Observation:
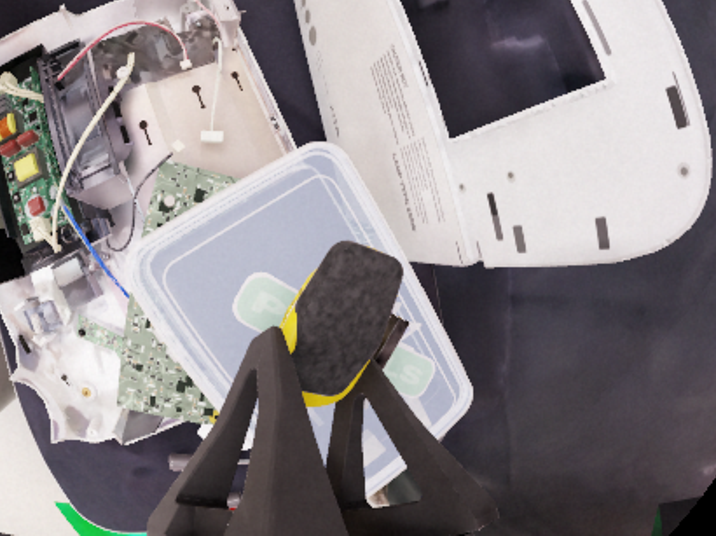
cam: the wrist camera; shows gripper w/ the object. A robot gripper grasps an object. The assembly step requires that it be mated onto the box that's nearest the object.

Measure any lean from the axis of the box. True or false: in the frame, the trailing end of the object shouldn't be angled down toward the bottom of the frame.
True
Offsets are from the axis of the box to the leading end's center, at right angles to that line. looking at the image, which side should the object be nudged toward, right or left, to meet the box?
right
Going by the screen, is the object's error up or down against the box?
The error is up on the screen.
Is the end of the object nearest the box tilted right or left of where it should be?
left
